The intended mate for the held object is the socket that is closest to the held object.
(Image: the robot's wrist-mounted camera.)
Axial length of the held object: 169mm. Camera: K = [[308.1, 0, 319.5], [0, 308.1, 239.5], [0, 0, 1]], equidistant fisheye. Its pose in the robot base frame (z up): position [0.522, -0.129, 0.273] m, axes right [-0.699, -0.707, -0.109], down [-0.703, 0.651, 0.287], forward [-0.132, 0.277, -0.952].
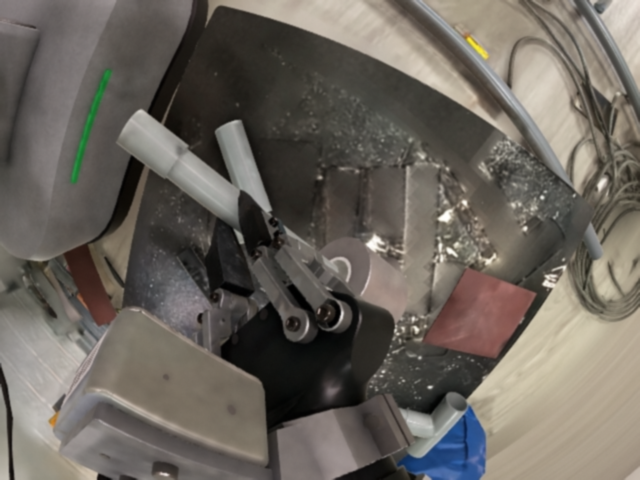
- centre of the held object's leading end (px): [327, 277]
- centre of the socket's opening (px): [333, 276]
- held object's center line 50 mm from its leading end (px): [274, 239]
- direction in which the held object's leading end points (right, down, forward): [0.70, 0.56, 0.45]
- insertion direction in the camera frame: [0.66, 0.46, 0.59]
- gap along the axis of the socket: 3.9 mm
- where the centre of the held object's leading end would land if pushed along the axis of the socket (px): [330, 279]
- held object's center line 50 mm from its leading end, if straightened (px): [276, 246]
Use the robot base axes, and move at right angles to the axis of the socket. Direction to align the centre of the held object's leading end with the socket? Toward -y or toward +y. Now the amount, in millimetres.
-y, 2.8 mm
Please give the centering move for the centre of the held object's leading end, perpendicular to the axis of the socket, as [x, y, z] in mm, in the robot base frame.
[0.6, -2.8, -1.0]
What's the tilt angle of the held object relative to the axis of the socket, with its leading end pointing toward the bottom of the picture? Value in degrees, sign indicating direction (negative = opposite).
+4.2
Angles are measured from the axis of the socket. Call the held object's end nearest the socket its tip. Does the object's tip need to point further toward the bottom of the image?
No
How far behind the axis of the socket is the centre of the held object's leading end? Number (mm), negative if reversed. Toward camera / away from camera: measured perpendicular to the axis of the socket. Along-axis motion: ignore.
+0.2
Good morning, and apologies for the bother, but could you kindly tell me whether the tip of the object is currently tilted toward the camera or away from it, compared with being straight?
Toward
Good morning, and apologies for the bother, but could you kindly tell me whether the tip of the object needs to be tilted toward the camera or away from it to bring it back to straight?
Away
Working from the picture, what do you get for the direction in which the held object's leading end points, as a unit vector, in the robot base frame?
[-0.94, 0.00, -0.35]
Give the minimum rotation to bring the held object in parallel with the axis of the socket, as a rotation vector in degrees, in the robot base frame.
[0, -10, 0]
